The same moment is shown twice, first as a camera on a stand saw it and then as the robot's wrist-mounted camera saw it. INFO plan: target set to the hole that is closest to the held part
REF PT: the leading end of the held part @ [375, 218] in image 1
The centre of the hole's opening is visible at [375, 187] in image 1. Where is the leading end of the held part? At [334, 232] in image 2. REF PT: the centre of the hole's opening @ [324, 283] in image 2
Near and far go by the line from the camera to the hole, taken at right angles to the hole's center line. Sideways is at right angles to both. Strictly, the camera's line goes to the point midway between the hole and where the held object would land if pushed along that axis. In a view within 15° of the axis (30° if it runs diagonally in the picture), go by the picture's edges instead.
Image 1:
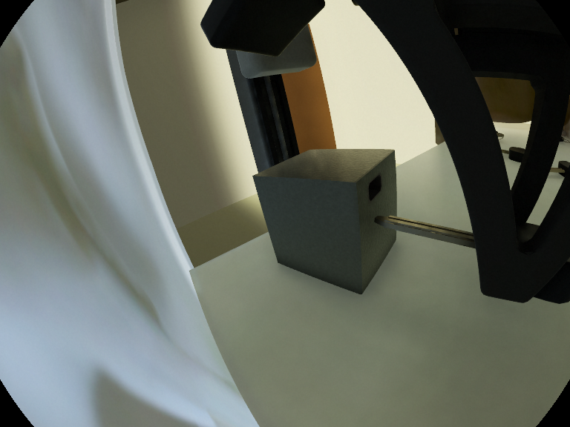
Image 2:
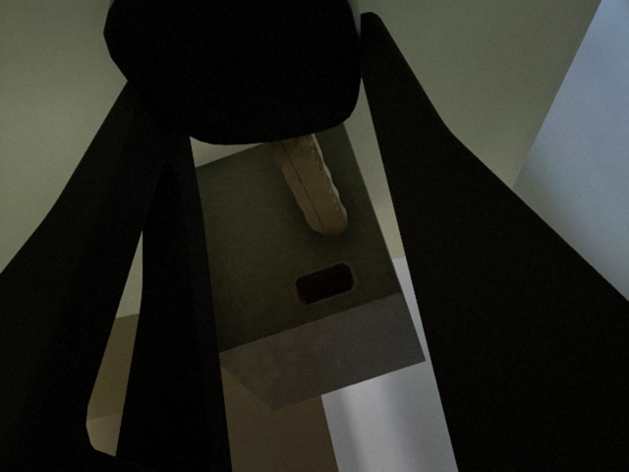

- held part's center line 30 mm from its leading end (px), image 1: [461, 237]
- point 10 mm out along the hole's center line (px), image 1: [402, 190]
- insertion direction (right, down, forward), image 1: [-0.72, -0.15, 0.68]
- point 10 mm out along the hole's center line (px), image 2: [312, 263]
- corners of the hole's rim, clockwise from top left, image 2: [293, 279], [347, 261], [355, 288], [300, 306]
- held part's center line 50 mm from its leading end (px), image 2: [260, 73]
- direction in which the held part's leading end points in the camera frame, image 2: [0.24, 0.47, 0.85]
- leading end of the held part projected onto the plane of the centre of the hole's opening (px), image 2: [335, 236]
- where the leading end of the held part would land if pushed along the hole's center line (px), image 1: [371, 218]
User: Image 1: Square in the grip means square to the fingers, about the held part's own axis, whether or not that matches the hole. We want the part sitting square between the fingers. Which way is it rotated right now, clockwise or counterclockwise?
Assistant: Right now it's rotated clockwise, by 6°.
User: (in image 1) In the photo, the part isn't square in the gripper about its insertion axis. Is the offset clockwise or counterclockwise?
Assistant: Clockwise
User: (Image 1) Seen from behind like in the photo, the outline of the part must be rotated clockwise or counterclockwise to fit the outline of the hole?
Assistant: counterclockwise
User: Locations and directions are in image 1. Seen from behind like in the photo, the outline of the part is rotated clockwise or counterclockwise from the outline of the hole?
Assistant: clockwise
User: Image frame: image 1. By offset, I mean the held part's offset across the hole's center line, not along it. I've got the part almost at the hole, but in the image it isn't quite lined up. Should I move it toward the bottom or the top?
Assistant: top
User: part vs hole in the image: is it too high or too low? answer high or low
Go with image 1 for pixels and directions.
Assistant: low
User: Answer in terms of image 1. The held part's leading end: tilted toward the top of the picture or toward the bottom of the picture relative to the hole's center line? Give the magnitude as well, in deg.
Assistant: up, 2°
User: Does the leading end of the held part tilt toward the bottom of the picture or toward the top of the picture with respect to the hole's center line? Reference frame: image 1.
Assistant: up
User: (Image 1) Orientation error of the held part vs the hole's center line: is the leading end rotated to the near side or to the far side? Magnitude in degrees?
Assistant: near side, 1°
